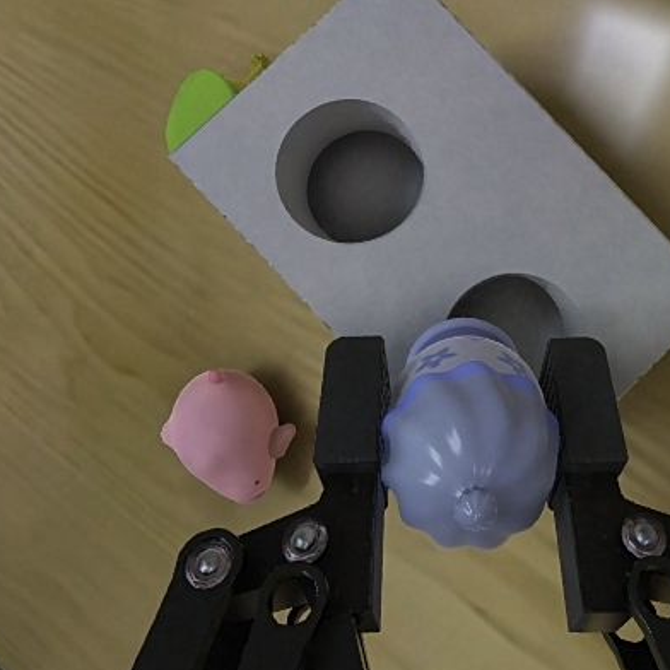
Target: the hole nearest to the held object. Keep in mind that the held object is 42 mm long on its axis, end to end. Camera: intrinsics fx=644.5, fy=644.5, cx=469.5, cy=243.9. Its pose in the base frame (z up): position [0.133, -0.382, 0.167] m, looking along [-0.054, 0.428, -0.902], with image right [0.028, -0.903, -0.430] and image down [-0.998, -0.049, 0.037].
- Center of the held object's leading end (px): (463, 372)
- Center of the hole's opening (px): (515, 347)
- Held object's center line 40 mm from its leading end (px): (475, 509)
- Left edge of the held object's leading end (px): (405, 373)
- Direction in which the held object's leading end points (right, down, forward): [-0.04, -0.18, 0.98]
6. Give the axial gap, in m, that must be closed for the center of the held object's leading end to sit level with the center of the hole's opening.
Unclear when looking along the axis: about 0.0000 to 0.0080 m. A side view would help.
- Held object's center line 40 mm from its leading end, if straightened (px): (470, 427)
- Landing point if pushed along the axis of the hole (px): (463, 368)
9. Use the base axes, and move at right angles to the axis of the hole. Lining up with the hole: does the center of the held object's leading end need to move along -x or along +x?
+x
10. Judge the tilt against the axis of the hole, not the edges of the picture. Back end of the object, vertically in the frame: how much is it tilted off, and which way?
13°, down
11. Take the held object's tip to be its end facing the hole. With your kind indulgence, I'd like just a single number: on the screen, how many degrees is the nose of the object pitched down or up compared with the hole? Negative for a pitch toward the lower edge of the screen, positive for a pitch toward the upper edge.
+13°
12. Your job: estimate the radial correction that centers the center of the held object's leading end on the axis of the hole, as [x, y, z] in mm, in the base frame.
[4.0, -8.1, -4.6]
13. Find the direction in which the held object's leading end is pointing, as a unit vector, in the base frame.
[0.13, 0.47, -0.87]
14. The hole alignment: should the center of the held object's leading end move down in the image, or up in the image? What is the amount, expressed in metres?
Up, 0.0038 m
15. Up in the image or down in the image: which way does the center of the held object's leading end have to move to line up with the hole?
Up
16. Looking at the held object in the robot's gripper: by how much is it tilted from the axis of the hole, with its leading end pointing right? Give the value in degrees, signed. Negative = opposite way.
-1
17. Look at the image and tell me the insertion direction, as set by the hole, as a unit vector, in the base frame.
[-0.10, 0.45, -0.89]
